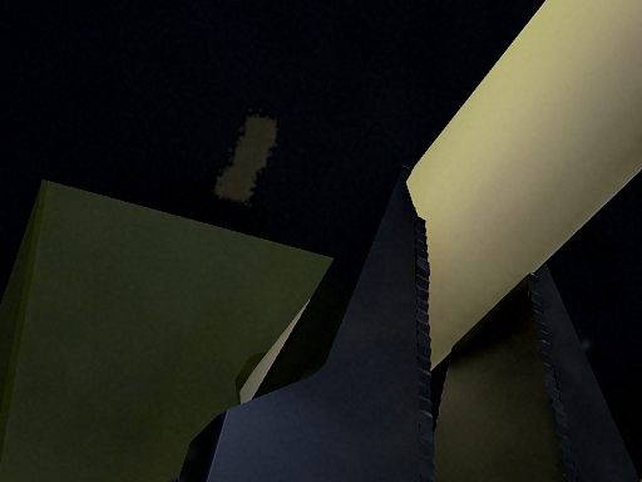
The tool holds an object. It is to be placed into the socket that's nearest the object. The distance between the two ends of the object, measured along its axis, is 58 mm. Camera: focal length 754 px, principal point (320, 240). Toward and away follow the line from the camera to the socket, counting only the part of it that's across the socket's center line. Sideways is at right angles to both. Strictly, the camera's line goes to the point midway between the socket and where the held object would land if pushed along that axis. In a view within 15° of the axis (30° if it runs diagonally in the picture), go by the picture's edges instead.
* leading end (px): (294, 415)
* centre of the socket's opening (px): (303, 406)
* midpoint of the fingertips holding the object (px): (449, 196)
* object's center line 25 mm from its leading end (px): (415, 281)
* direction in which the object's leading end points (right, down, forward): [-0.48, 0.65, 0.59]
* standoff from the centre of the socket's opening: 7 mm
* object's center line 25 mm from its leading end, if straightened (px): (405, 262)
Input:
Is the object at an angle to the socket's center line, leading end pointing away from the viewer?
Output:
yes
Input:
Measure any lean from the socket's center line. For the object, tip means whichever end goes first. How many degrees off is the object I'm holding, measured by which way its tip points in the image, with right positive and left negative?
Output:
-4.2°
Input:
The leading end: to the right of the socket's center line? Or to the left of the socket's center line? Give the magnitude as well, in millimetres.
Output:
0 mm
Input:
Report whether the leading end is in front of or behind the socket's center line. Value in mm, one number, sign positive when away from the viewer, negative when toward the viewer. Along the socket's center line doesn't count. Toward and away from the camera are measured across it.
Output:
-10
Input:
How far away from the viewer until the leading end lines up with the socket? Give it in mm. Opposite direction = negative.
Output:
+10
